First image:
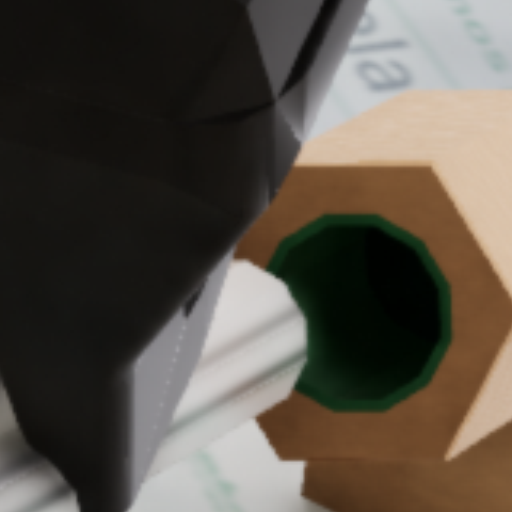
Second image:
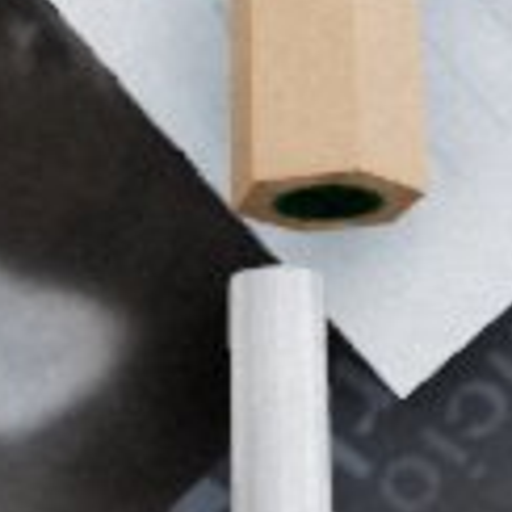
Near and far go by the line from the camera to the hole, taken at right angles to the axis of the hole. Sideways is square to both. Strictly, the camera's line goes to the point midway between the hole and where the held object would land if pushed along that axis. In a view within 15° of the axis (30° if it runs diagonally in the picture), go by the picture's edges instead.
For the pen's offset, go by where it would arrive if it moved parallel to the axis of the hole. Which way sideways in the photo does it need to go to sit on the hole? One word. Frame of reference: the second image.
right
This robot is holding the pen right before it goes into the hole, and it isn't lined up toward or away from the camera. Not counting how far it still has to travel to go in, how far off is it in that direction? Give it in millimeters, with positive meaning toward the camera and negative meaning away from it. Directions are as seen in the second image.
-2 mm
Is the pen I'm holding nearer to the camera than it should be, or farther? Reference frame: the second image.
It's farther than it should be.
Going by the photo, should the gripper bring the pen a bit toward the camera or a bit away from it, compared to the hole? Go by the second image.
A bit toward the camera, 2 mm.
